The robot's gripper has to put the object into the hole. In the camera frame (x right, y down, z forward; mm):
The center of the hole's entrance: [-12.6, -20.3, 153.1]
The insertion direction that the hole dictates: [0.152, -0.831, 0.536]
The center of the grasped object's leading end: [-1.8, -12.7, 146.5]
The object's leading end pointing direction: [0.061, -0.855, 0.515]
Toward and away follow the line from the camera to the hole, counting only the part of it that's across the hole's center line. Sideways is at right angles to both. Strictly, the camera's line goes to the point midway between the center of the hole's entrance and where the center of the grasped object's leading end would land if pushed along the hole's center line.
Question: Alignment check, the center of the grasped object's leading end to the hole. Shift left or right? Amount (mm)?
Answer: left, 12 mm
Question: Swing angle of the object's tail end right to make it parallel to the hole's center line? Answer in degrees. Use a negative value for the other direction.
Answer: -5
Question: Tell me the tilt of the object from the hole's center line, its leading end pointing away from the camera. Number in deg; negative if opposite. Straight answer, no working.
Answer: -1
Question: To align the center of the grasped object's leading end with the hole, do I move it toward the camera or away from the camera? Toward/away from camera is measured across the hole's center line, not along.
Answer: away
